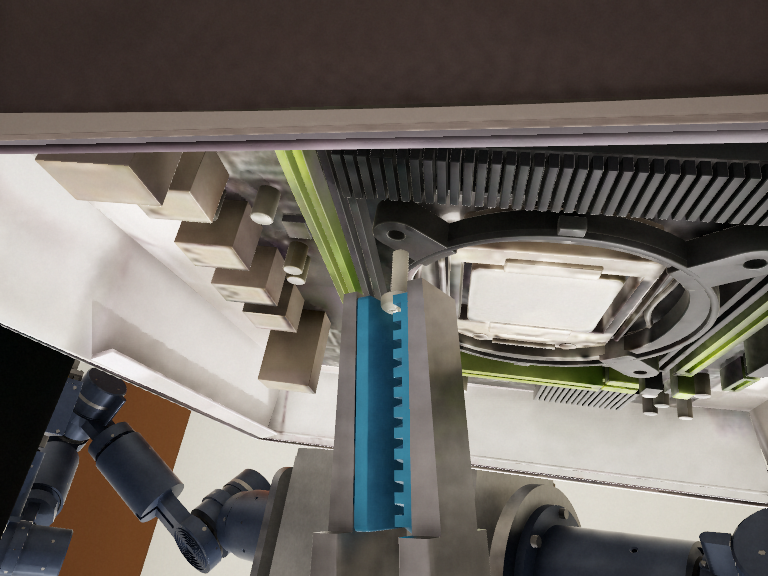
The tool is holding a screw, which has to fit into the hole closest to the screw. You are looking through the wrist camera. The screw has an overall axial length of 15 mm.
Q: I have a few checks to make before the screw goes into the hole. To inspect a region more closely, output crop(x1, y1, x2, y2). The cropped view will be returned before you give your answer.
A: crop(340, 210, 470, 340)
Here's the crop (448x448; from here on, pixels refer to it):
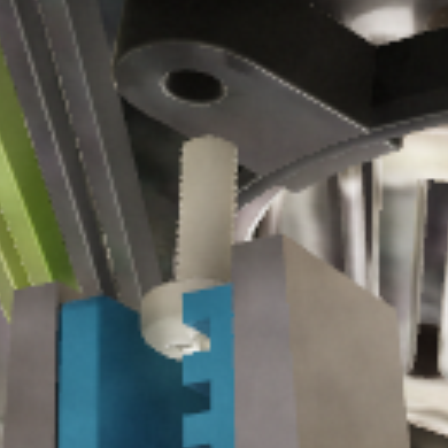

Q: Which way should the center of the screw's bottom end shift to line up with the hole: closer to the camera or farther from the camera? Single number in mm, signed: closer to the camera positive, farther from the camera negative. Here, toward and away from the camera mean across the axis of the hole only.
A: 1.7

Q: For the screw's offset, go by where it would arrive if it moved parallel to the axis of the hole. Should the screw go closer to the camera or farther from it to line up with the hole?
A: Closer

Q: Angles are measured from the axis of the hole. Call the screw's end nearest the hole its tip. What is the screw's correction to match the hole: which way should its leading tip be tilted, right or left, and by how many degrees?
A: Right, 6 degrees
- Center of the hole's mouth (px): [193, 88]
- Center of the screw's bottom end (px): [209, 145]
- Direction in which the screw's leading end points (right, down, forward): [0.05, -0.91, 0.42]
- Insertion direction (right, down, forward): [0.16, -0.89, 0.42]

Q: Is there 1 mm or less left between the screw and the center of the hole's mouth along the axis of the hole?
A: No
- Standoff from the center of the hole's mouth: 3.3 mm
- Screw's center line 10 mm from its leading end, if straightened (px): [188, 273]
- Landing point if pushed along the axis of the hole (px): [216, 104]
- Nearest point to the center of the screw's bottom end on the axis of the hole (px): [186, 129]
